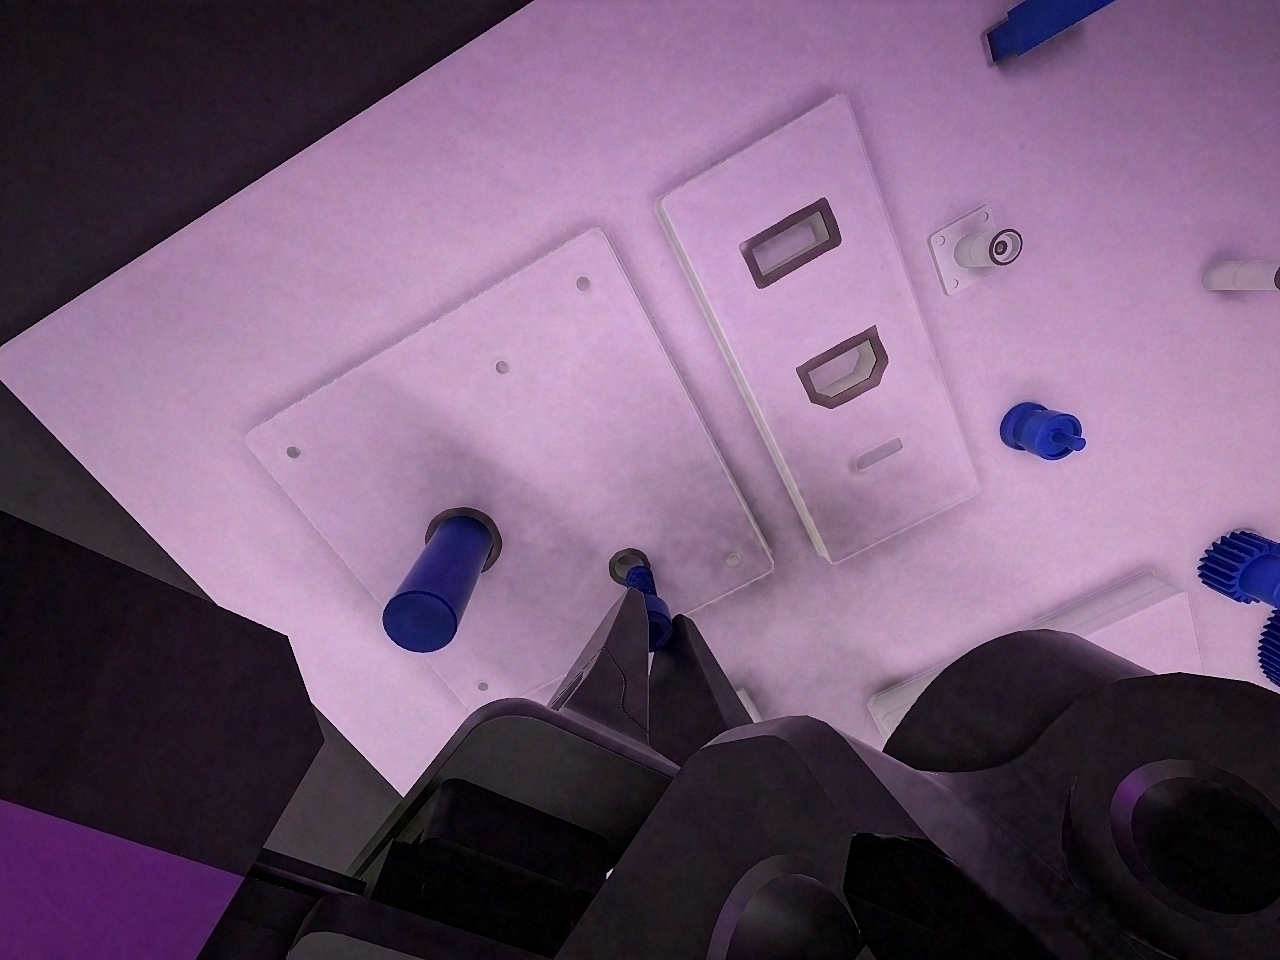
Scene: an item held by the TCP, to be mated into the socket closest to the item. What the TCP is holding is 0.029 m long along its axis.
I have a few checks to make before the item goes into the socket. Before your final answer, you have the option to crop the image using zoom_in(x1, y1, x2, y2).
zoom_in(580, 530, 680, 630)
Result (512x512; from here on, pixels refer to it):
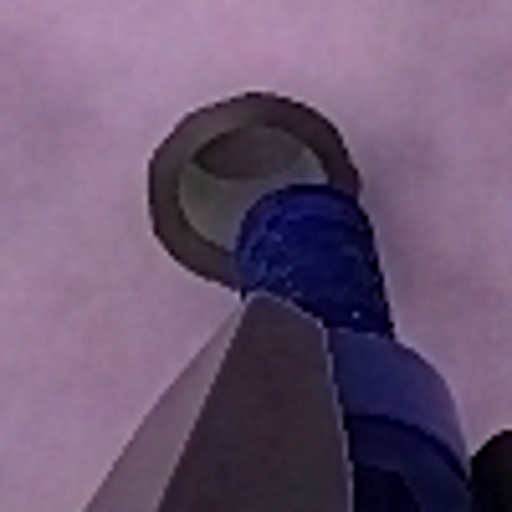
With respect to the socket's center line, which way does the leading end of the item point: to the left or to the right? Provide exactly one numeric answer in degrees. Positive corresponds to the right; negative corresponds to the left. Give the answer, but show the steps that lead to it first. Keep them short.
Leading end at [303, 239]
10 mm back along its center line: [316, 328]
If it were straight, that would be at [315, 328]
The difference has a component of 0.6 px to the right
At about 17.91 px/mm, that's 0.6 / 17.91 = 0.0 mm
Its back end leans asin(0.0 / 10) = 0° that way
Answer: 0
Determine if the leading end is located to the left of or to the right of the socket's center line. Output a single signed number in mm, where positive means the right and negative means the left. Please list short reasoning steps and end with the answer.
Leading end at [303, 239], socket at [252, 193]
Gap along the axis ≈ 1.0 mm
Pushed straight in, it lands at [302, 231]
Its miss has a component of 45.2 px to the right
Scale that way ≈ 16.86 px/mm
Offset = 45.2 / 16.86 = 2.7 mm
Answer: 2.7
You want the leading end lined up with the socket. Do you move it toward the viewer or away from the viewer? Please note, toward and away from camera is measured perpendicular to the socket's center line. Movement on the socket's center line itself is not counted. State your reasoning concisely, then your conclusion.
Leading end at [303, 239], socket at [252, 193]
Gap along the axis ≈ 1.0 mm
Pushed straight in, it lands at [302, 231]
Its miss has a component of 43.5 px away from the viewer
Scale that way ≈ 14.96 px/mm
Offset = 43.5 / 14.96 = 2.9 mm
Answer: toward
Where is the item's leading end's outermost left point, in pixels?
[233, 248]
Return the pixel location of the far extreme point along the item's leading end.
[311, 301]
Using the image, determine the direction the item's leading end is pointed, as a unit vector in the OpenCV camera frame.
[-0.07, -0.33, 0.94]
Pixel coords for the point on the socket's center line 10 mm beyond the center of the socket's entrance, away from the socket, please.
[261, 279]
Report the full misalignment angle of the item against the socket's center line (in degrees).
0°
